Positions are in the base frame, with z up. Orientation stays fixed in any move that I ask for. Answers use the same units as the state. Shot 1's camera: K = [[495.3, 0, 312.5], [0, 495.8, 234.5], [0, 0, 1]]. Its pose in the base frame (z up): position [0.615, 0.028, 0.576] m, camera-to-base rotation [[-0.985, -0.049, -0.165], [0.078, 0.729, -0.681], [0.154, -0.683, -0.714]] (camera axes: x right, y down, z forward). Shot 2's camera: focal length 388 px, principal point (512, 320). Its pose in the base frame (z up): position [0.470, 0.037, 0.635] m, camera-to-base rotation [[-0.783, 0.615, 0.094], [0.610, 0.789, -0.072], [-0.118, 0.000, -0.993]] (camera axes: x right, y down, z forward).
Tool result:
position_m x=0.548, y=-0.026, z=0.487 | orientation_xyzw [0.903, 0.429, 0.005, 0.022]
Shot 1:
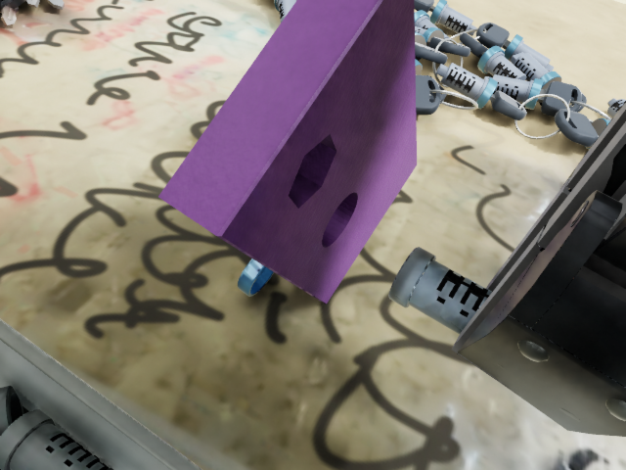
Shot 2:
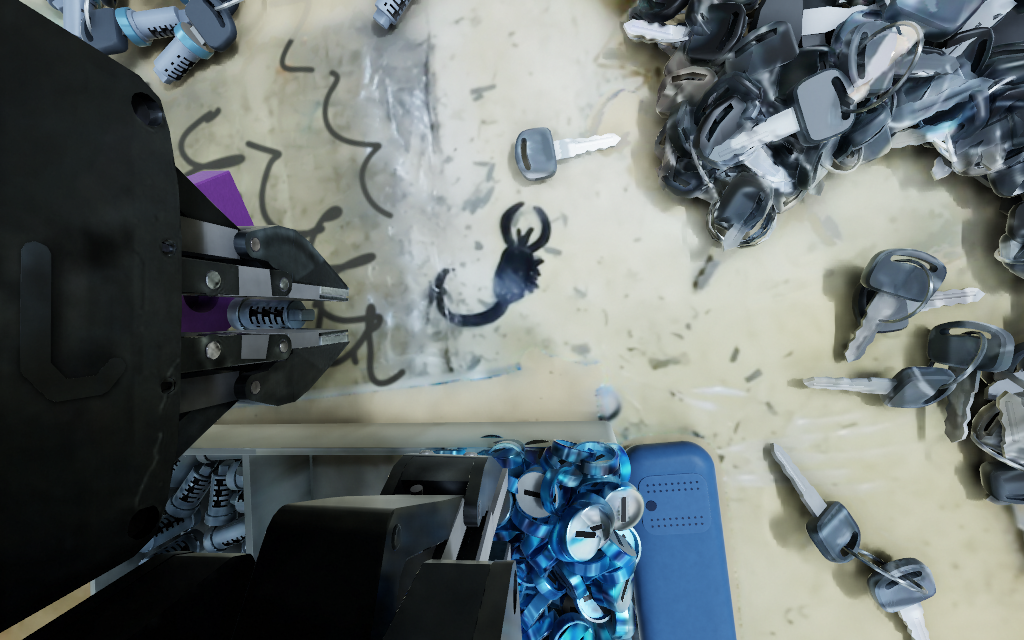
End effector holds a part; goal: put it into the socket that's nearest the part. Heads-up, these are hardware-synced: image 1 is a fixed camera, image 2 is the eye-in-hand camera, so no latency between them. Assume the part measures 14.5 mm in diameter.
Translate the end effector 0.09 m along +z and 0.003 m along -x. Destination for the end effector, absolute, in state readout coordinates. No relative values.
x=0.545, y=-0.026, z=0.577
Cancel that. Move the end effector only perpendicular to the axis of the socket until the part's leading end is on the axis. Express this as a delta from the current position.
x=-0.005, y=-0.007, z=-0.004
